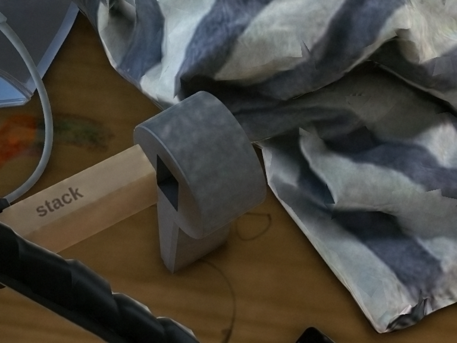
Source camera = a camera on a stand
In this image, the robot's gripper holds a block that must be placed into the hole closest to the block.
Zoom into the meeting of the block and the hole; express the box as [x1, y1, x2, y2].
[0, 30, 260, 290]
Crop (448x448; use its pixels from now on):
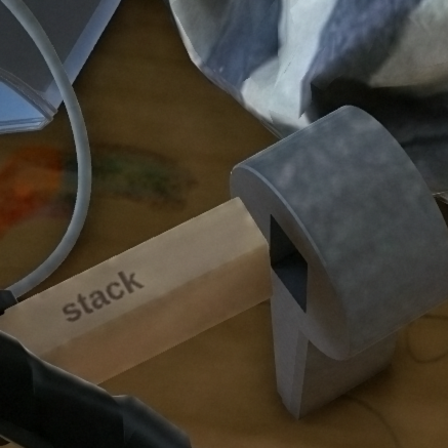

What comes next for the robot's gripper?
Swing the block's tail end 3 deg toward the bottom of the picture and 4 deg to the near side, pivoting on its leading end. Twist it 2 deg clockwise, as seen from its tail end. Move the block 6.9 mm toward the bottom of the picture and 10.0 mm to the far side. Then push it straight in.

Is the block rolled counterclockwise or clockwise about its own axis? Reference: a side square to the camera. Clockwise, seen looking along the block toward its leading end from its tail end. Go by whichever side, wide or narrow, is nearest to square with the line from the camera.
counterclockwise

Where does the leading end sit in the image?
(257, 246)

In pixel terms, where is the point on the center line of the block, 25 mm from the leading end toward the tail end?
(155, 296)

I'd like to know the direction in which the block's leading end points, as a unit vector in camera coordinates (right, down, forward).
[0.87, -0.44, 0.24]

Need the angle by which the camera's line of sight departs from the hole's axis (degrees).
75

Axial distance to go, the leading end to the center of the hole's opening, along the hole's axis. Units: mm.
6.9 mm

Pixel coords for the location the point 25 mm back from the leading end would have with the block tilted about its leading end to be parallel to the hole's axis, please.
(159, 301)

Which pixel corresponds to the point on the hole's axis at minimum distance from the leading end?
(262, 279)

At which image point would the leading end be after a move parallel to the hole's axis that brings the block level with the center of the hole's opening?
(283, 231)

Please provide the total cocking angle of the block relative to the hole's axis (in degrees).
5
